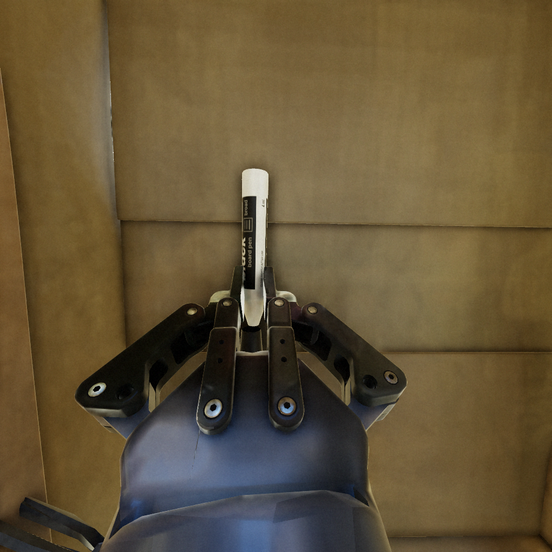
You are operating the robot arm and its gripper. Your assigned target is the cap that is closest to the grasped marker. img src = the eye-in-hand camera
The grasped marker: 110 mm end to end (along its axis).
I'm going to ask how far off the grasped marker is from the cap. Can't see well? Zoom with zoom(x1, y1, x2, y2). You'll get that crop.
zoom(210, 270, 310, 370)
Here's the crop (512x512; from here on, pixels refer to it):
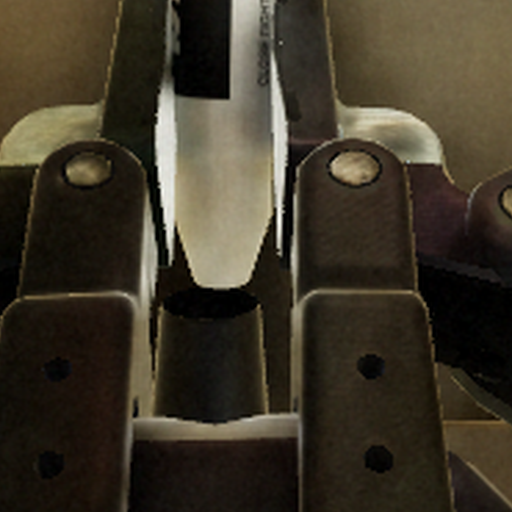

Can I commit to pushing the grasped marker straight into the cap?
Not yet. Shift the grasped marker 1.7 mm left and 2.4 mm farther from the camera. Then guide it straight in.
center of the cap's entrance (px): [210, 304]
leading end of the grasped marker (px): [221, 279]
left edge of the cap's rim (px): [161, 305]
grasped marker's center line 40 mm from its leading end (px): [225, 10]
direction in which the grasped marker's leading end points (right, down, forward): [-0.02, 0.99, 0.12]
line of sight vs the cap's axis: 71 deg
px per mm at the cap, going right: 6.7
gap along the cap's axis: 4.7 mm
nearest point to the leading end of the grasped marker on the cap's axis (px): [210, 274]
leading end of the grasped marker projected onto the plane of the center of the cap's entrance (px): [221, 310]
